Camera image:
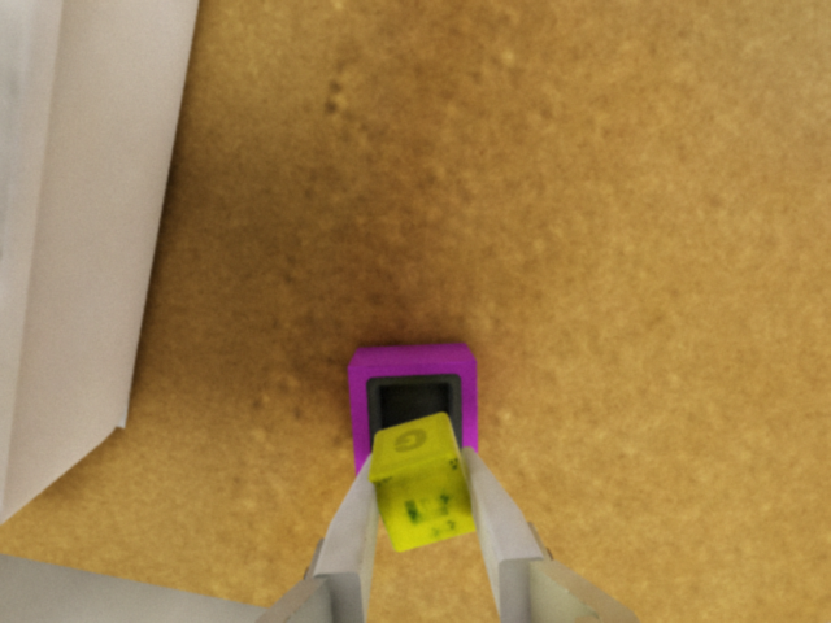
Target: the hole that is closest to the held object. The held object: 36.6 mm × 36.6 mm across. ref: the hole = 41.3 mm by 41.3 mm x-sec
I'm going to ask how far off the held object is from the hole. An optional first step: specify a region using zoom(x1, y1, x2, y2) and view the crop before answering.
zoom(300, 330, 510, 540)
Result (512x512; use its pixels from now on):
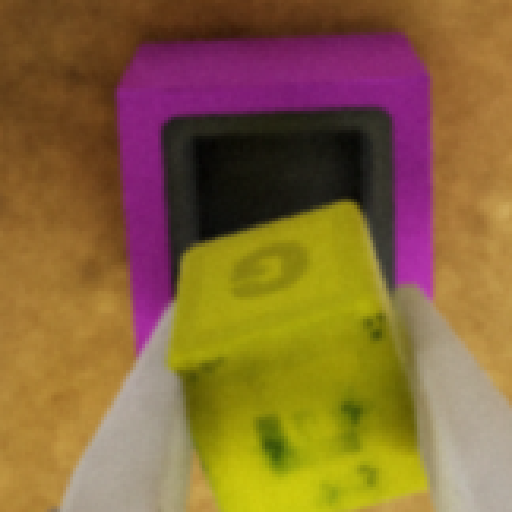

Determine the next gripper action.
Twist the held object 15 degrees clockwise, as seen from its rear end. Shift the held object 0.19 cm left and 0.71 cm towards the camera. Then guide it straight in.

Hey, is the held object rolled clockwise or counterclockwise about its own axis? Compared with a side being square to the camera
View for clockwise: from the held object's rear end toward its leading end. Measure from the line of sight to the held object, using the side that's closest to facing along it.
counterclockwise

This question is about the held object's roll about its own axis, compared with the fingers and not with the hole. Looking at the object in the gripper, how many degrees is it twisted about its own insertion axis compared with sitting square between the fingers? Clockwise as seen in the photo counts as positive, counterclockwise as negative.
-14°

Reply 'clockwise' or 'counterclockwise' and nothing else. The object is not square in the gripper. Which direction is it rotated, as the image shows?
counterclockwise
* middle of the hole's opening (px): (281, 219)
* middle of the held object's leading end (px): (294, 297)
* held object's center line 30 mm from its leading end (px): (301, 403)
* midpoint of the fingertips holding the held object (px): (296, 335)
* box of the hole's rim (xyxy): [182, 127, 375, 309]
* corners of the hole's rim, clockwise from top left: (182, 135), (371, 127), (375, 300), (193, 309)
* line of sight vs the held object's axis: 33 degrees
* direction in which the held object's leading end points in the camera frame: [-0.03, -0.20, 0.98]
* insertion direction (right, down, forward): [-0.02, -0.17, 0.99]
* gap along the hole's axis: 1.94 cm
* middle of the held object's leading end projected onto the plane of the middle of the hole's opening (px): (291, 248)
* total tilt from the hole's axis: 2 degrees
